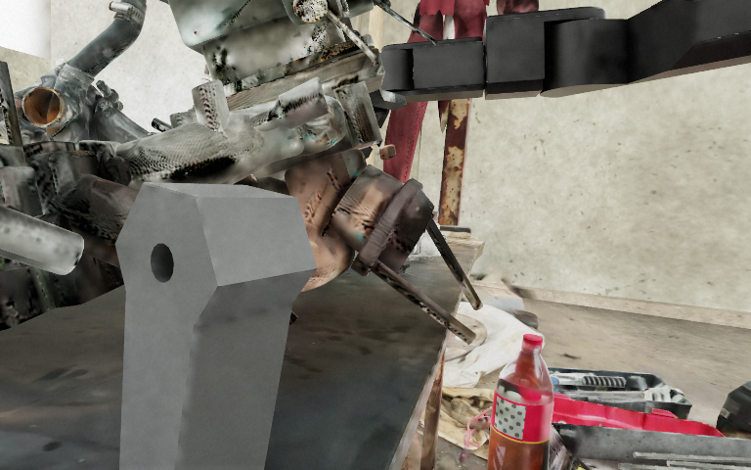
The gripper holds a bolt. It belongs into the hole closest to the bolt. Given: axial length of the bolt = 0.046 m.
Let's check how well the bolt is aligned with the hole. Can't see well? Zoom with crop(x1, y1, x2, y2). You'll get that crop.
crop(0, 140, 280, 420)
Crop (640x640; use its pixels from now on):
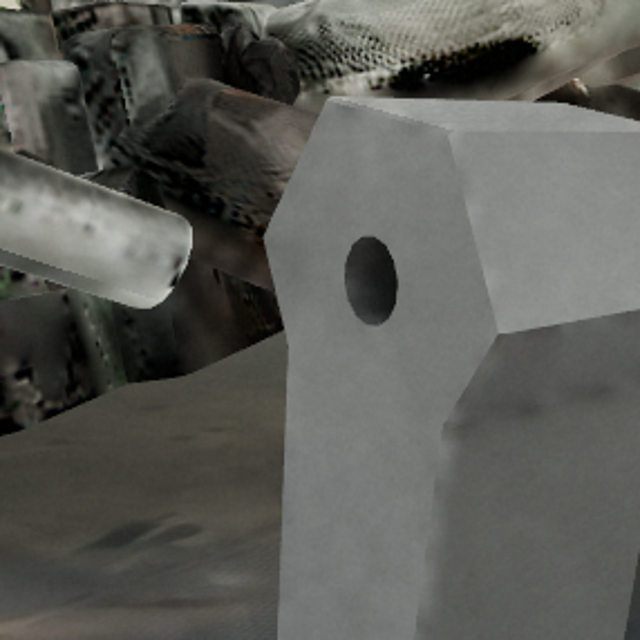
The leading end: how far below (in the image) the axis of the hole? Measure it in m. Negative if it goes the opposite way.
-0.0035
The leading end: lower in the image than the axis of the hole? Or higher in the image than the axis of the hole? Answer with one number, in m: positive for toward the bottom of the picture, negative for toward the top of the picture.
-0.0035
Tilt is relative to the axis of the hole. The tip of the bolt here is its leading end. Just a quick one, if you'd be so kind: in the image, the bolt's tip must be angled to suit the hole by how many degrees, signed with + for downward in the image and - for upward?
-25°
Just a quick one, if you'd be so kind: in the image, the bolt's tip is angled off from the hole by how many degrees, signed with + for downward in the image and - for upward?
+25°
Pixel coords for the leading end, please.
(167, 264)
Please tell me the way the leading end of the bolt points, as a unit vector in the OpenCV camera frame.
[0.52, 0.37, 0.77]
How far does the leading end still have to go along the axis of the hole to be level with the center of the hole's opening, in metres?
0.0185 m
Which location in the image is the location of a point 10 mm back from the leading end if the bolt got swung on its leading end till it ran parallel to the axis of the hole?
(34, 276)
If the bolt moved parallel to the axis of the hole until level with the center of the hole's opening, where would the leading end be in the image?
(362, 246)
